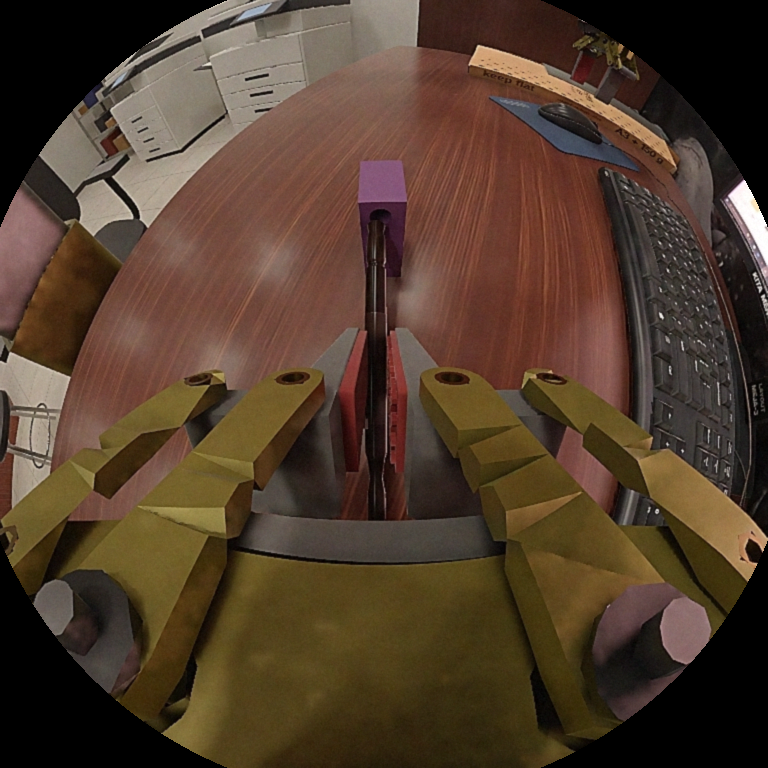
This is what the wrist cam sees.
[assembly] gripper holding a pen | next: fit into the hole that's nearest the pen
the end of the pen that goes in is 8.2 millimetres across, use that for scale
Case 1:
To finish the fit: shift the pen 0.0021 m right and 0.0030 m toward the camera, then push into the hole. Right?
No. Tilt the pen's rear end 13° toward the camera, pivoting on its leading end. Then make that move, and push it straight in.
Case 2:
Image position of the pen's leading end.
[376, 223]
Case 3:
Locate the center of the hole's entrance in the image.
[380, 216]
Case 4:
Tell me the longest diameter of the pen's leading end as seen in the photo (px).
18 px
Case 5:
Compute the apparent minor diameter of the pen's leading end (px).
9 px
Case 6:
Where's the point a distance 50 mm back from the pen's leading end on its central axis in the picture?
[375, 328]
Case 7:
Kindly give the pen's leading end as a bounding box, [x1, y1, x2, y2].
[367, 219, 385, 228]
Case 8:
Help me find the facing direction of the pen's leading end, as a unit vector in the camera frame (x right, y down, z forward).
[0.00, -1.00, 0.02]
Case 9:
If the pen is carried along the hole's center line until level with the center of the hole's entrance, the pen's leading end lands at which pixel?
[376, 221]
